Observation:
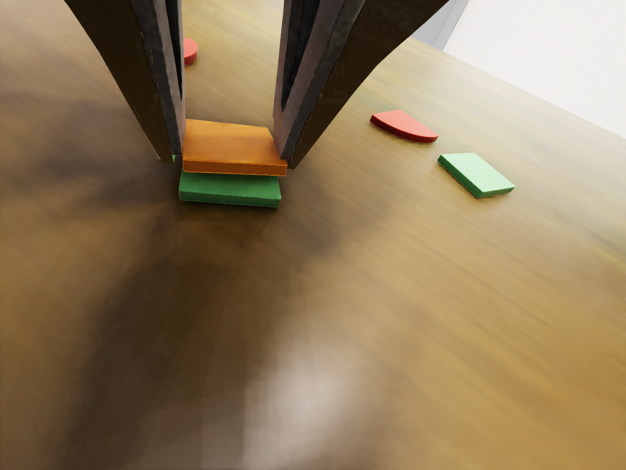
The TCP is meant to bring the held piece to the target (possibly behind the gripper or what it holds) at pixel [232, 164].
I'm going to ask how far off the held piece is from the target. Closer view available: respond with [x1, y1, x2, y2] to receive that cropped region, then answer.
[90, 90, 290, 290]
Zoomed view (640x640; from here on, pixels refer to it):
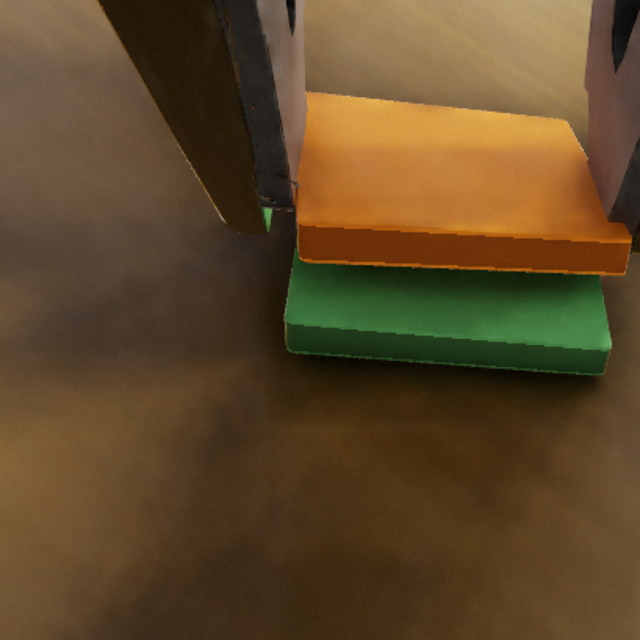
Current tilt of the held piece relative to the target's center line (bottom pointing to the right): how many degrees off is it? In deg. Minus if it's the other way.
1
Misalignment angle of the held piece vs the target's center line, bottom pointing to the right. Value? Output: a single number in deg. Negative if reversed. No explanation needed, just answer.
1
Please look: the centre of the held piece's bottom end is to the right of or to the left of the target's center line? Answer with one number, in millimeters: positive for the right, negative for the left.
-0.5
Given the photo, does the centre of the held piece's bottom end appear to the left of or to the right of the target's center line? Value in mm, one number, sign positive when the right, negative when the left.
-0.5
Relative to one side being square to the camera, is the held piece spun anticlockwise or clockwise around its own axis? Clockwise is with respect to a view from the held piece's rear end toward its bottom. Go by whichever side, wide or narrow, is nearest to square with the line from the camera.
anticlockwise
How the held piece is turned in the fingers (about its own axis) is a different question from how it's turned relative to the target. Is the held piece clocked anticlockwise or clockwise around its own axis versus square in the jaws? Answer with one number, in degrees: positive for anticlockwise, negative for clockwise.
5
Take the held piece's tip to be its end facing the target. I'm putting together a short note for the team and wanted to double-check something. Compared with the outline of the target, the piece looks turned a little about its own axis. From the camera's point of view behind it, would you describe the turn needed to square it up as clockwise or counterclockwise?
Clockwise
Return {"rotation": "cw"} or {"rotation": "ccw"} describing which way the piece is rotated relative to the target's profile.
{"rotation": "ccw"}
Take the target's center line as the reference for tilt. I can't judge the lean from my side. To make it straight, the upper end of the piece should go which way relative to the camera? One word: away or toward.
toward
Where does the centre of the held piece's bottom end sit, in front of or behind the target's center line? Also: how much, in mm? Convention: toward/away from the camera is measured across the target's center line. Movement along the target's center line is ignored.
behind, 2.7 mm
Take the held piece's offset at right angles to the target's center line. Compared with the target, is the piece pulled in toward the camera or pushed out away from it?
Pushed out
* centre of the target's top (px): x=455, y=239
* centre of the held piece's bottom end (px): x=452, y=198
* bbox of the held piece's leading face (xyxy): [292, 126, 627, 276]
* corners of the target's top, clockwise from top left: x=310, y=139, x=584, y=179, x=614, y=349, x=281, y=320
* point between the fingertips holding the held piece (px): x=454, y=192
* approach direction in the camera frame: [-0.27, 0.66, 0.70]
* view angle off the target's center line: 55°
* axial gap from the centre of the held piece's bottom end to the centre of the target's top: 2.3 mm
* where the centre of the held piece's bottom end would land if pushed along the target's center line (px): x=450, y=220
